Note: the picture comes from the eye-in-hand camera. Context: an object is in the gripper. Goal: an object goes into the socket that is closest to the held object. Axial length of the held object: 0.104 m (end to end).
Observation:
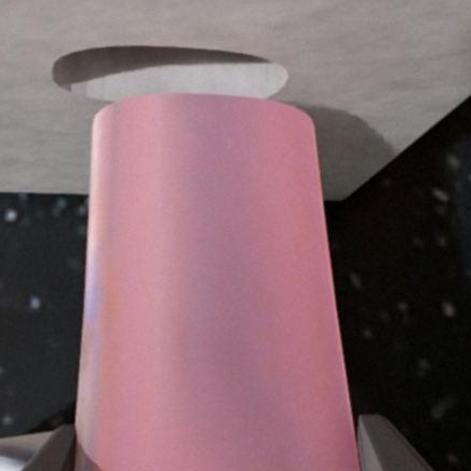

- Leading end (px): (202, 131)
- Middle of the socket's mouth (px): (169, 78)
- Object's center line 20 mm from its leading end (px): (207, 261)
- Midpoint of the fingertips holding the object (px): (219, 464)
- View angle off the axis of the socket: 70 degrees
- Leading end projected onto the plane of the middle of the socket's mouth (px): (202, 68)
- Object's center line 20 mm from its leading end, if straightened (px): (204, 268)
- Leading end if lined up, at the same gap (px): (169, 139)
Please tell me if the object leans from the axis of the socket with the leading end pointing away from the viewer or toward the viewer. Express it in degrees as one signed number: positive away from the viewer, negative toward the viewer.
11
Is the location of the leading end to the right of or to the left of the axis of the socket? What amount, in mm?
5.4 mm right
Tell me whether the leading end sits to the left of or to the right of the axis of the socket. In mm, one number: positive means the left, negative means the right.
-5.4
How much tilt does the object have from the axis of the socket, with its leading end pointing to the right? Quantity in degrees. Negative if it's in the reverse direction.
-1
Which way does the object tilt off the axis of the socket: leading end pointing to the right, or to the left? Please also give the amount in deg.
1 degree left
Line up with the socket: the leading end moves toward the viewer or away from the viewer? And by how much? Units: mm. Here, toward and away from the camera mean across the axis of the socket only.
4.5 mm away
